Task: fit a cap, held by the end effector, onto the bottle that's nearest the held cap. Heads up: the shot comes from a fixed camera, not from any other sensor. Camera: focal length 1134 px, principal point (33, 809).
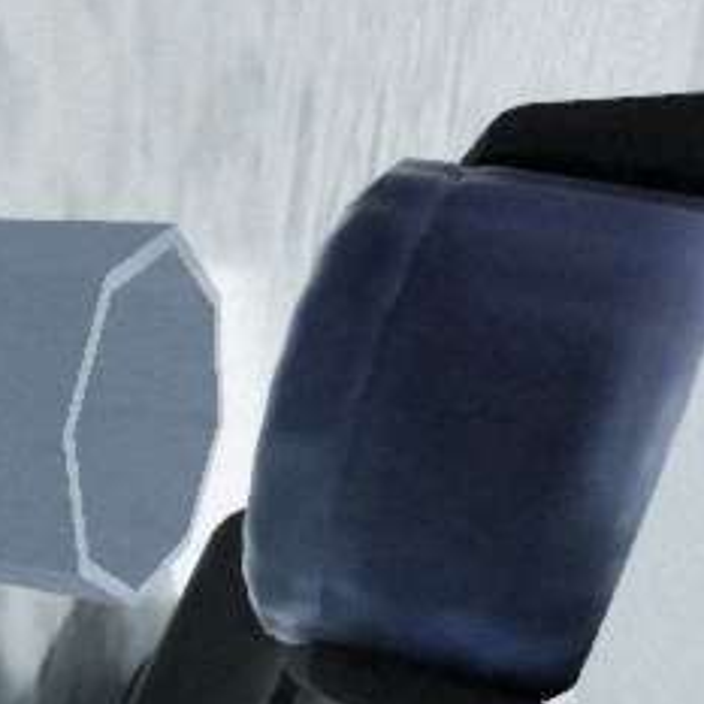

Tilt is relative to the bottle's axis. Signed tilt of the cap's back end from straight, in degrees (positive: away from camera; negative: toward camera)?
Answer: +4°

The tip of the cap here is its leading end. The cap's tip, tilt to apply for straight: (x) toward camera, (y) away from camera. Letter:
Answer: y

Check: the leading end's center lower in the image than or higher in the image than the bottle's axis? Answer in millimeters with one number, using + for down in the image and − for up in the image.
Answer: -2.4

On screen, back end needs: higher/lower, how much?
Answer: Higher, 6°

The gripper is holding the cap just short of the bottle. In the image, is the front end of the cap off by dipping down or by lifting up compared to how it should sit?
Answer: up

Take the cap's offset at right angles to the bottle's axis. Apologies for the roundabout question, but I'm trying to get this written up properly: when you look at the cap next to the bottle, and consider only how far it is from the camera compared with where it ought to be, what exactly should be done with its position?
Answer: Move it closer to the camera

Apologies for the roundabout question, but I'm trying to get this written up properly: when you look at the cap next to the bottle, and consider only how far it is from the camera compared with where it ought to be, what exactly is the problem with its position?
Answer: It's too far from the camera

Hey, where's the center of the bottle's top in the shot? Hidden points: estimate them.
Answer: (153, 428)

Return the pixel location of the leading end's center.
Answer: (317, 412)

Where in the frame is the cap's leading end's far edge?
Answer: (361, 418)

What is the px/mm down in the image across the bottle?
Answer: 13.1

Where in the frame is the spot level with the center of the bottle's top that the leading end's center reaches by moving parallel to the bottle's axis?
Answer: (169, 397)
